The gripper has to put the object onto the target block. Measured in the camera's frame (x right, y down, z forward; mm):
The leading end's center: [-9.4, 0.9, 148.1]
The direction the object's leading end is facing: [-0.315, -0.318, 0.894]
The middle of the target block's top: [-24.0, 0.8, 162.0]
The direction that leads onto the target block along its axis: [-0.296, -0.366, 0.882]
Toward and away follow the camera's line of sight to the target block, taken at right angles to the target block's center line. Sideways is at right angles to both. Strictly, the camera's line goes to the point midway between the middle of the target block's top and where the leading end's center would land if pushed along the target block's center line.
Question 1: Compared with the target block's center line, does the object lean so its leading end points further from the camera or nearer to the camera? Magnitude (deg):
further, 2°

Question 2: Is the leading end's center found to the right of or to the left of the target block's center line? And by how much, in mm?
right, 11 mm

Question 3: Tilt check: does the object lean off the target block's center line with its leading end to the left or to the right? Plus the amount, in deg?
left, 2°

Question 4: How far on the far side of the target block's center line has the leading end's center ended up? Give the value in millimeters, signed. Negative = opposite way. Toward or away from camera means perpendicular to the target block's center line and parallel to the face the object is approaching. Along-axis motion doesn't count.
-1
